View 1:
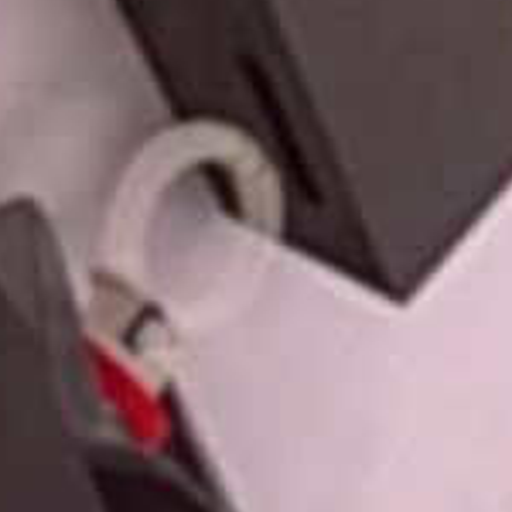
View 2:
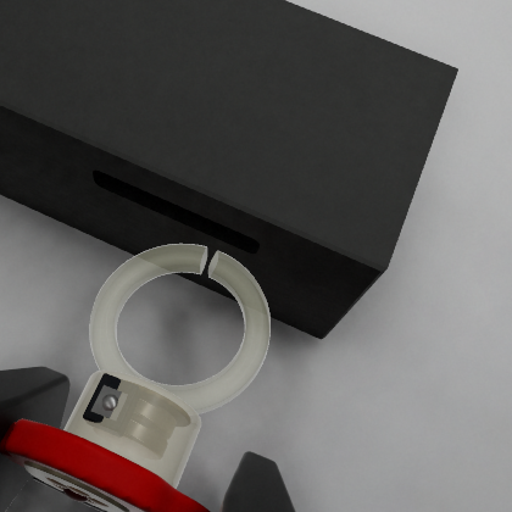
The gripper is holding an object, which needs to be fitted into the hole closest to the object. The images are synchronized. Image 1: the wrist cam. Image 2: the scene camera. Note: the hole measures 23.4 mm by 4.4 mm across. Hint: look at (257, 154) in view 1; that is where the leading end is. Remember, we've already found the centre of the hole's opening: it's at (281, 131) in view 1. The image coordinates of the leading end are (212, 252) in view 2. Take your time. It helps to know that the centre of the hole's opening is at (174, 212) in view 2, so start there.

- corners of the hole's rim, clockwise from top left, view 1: (230, 45), (261, 58), (329, 211), (300, 197)
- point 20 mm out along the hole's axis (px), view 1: (152, 266)
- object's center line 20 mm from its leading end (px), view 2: (152, 386)
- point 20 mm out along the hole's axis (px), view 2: (100, 351)
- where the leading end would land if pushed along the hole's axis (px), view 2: (214, 250)
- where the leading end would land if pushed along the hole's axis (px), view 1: (259, 151)
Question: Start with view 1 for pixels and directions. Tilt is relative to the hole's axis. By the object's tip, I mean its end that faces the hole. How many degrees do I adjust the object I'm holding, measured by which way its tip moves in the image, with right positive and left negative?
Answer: 5°
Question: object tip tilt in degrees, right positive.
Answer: -5
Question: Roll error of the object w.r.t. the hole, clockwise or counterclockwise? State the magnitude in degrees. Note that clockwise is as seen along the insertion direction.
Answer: 8 degrees counterclockwise
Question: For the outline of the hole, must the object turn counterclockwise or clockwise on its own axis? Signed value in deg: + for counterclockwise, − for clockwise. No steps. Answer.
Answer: -8
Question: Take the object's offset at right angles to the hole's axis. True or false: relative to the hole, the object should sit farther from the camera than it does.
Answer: False
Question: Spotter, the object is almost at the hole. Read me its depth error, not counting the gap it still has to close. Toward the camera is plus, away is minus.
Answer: -8.6 mm
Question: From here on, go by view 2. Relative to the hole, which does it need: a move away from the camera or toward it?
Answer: toward
